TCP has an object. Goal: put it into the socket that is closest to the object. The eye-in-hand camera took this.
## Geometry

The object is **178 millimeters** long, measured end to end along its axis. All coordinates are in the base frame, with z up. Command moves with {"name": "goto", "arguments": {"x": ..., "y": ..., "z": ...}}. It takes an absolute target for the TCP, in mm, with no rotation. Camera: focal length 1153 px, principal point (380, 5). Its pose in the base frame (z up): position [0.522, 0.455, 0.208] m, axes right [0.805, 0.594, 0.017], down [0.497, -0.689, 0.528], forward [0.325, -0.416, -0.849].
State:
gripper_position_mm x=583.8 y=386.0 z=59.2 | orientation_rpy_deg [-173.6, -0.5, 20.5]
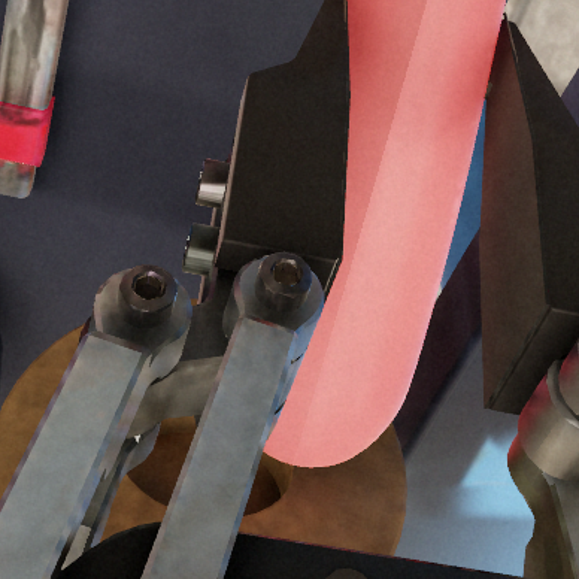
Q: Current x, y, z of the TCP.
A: x=583.8 y=386.0 z=59.2
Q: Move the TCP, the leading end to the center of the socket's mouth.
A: {"name": "goto", "arguments": {"x": 574.5, "y": 370.6, "z": 56.6}}
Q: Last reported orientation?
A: [-173.6, -0.5, 20.5]
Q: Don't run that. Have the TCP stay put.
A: {"name": "goto", "arguments": {"x": 583.8, "y": 386.0, "z": 59.2}}
